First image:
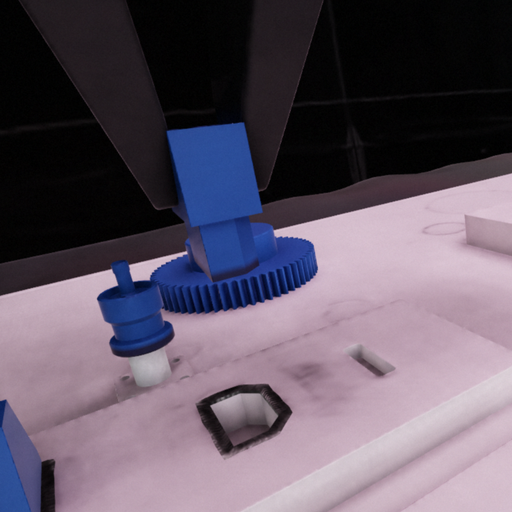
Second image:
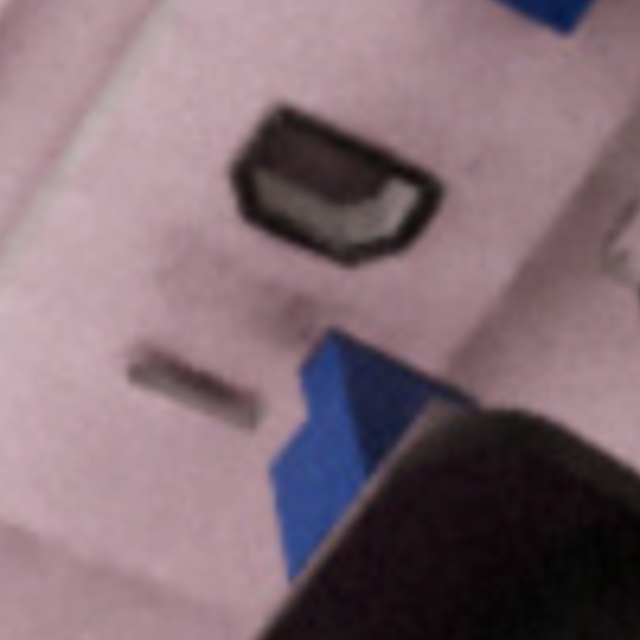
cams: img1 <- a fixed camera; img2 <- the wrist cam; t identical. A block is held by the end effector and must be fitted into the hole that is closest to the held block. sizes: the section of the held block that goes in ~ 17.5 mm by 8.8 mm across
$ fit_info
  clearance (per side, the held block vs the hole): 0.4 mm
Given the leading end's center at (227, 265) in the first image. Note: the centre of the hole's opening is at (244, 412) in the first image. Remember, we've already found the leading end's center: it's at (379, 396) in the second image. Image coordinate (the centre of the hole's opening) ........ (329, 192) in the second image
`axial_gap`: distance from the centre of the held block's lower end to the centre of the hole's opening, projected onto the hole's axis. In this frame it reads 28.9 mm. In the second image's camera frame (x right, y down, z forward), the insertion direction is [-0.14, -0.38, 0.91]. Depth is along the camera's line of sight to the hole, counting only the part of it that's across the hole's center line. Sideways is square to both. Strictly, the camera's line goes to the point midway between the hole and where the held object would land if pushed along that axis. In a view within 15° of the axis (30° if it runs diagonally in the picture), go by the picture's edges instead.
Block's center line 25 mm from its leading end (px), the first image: (195, 128)
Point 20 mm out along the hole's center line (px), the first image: (221, 320)
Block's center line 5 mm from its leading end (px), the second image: (388, 429)
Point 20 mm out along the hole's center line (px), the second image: (356, 296)
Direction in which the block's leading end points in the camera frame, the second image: [-0.14, -0.38, 0.91]
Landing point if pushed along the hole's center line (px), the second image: (338, 236)
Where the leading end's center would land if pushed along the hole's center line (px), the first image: (259, 395)
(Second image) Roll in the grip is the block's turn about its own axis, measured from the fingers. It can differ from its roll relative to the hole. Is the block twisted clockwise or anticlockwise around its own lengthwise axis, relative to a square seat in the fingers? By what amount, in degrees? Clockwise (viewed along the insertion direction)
Clockwise, 1°
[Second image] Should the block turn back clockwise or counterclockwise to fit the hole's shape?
counterclockwise
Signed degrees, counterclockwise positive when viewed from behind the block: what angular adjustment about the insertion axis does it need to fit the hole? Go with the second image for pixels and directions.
+4
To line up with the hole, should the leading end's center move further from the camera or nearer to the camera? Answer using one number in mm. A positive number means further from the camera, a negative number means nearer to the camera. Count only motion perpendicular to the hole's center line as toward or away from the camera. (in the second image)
-5.6
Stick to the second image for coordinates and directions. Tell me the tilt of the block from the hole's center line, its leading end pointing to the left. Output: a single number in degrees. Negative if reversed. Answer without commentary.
0
